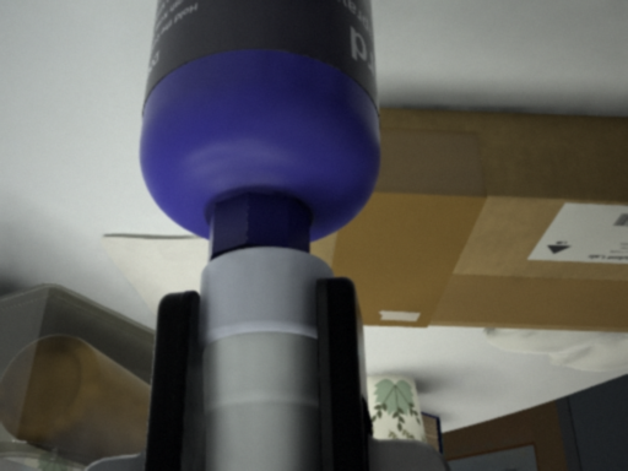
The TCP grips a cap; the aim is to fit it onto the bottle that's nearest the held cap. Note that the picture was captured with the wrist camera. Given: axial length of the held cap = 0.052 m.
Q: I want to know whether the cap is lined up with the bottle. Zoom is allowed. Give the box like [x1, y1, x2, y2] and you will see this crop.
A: [110, 141, 440, 471]
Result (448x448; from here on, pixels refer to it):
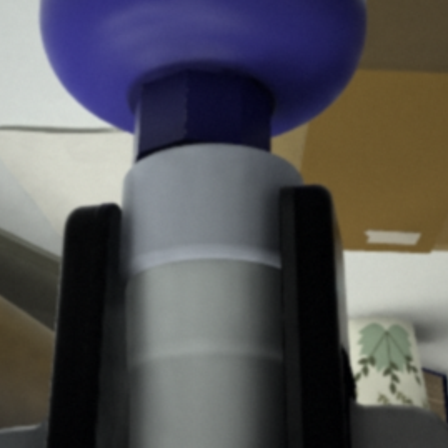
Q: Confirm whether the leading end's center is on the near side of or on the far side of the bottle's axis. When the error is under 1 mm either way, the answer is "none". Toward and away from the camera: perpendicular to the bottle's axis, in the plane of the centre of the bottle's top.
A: none
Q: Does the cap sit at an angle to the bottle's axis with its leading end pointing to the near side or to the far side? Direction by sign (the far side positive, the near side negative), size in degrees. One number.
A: -1
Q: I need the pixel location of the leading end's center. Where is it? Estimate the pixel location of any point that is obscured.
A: (214, 183)
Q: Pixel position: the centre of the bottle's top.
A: (200, 172)
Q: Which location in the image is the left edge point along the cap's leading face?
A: (122, 183)
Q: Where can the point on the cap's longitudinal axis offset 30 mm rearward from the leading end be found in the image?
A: (212, 403)
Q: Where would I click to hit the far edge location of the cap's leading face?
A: (212, 219)
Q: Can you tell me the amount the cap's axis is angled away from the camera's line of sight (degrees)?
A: 65°
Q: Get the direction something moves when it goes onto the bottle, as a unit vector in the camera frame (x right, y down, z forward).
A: [-0.01, -0.87, 0.49]
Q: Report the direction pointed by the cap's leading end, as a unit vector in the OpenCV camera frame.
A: [-0.02, -0.88, 0.47]
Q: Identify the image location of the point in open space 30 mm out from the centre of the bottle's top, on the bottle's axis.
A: (194, 388)
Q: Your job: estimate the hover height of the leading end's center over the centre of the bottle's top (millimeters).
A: 1.9 mm
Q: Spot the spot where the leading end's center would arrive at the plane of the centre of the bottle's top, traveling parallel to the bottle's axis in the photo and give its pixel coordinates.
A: (214, 171)
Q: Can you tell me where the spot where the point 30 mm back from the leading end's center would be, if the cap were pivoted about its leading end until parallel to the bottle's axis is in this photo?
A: (209, 402)
